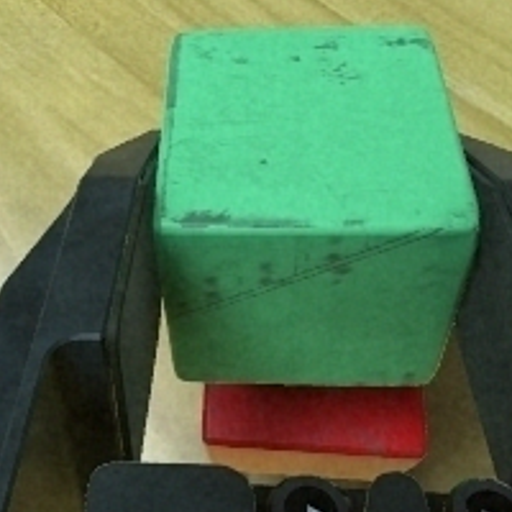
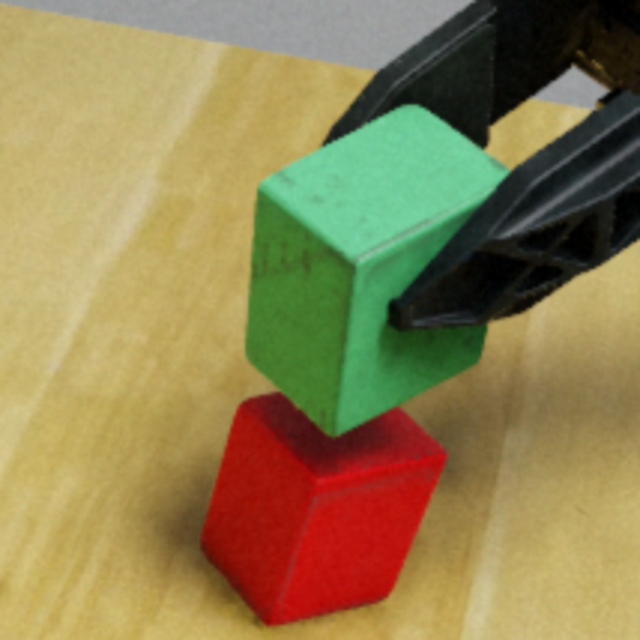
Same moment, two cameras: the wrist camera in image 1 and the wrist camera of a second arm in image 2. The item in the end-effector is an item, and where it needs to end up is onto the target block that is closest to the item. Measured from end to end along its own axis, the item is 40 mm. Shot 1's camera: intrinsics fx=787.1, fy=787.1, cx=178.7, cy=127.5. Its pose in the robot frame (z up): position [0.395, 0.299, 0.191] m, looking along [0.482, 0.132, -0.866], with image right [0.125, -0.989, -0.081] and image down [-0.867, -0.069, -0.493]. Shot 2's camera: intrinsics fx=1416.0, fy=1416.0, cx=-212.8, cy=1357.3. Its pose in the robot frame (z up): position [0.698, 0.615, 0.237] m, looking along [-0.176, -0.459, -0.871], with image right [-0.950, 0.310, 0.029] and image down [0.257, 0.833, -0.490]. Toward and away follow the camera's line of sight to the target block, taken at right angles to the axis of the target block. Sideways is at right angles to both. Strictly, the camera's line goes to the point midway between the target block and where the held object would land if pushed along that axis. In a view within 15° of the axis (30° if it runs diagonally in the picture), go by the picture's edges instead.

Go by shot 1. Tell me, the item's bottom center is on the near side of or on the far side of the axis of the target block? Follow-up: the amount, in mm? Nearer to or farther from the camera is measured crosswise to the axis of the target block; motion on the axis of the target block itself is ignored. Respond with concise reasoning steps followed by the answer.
Shot 1: bottom at (296, 279), target block at (312, 337)
Shot 2: bottom at (358, 362), target block at (343, 424)
Let g be the gap along the axis, d the offset away from shot 1's camera, and s the offset to the right in shot 1
s ≈ -4.8 mm
In shot 1 it looks 8.6 mm out along the axis: 0.26 g + 0.96 d + 0.06 s = 8.6
In shot 2 it looks 12.6 mm out along the axis: 0.9 g - 0.22 d + 0.36 s = 12.6
Solving: g = 17.1 mm, d = 4.6 mm
Answer: 4.6 mm to the far side
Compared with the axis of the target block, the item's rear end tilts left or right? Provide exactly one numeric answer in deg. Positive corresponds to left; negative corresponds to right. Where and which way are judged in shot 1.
4
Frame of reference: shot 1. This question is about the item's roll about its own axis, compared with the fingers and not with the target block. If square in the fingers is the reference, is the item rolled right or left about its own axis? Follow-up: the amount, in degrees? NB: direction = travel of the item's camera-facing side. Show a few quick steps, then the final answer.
Across its bottom, its midline runs from (180, 279) to (414, 280)
Square in the fingers, that would run from (180, 278) to (414, 281)
So it's rolled about 1° right
Answer: 1° right
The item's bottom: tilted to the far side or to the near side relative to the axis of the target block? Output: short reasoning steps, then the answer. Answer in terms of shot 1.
Bottom at (296, 279)
30 mm back along its center line: (303, 162)
If it were straight, that would be at (306, 210)
The difference has a component of 49.3 px to the far side
At about 6.28 px/mm, that's 49.3 / 6.28 = 7.9 mm
Its rear end leans asin(7.9 / 30) = 15° that way, so its bottom points to the near side
Answer: near side
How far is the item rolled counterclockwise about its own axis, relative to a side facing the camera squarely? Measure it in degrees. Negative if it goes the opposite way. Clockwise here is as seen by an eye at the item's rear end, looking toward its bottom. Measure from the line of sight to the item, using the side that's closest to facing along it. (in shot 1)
6
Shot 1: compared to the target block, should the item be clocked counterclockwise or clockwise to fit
clockwise
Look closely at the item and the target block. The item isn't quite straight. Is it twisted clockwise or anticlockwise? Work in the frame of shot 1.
anticlockwise
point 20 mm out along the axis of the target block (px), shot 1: (320, 305)
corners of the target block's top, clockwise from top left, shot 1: (210, 234), (413, 241), (431, 458), (199, 443)
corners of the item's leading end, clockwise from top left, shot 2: (241, 360), (385, 285), (483, 364), (331, 443)
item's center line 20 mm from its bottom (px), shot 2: (371, 275)
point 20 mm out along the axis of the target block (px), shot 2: (373, 337)
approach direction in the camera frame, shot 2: [-0.03, 0.49, 0.87]
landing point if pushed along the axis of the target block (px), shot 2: (333, 435)
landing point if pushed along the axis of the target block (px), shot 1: (291, 308)
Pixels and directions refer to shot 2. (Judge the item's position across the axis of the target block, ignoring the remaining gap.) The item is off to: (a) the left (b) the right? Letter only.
a
